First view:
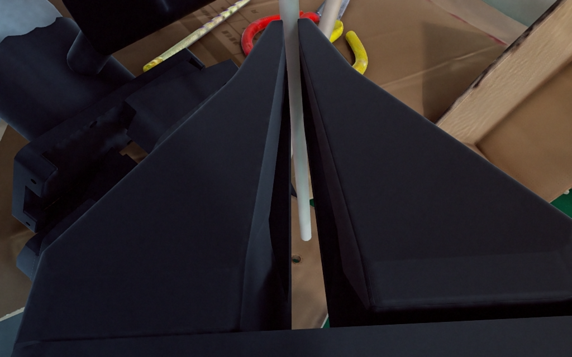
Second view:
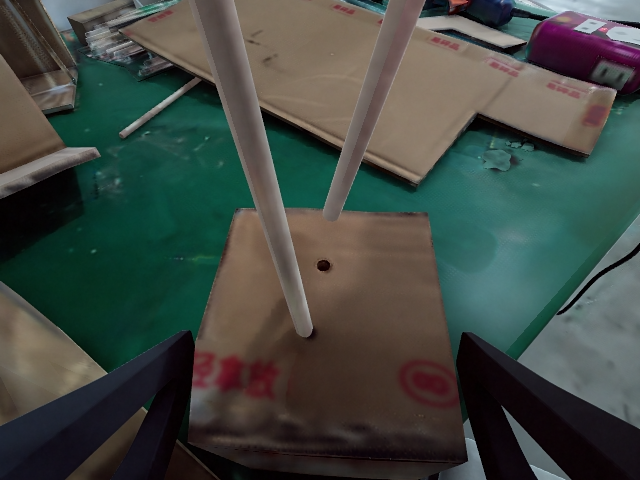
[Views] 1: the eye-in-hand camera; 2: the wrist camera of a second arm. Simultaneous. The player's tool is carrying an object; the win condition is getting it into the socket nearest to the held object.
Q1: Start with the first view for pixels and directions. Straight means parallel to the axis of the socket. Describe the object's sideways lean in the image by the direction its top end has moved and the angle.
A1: Left, 12°
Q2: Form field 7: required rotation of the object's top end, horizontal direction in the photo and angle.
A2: Right, 12°
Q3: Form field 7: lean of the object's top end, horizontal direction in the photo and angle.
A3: Left, 12°
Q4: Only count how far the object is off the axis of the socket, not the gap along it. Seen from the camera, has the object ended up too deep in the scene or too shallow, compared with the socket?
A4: Too shallow
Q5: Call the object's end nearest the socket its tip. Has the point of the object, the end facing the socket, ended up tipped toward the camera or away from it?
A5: Away from it
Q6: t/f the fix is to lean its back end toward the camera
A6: false
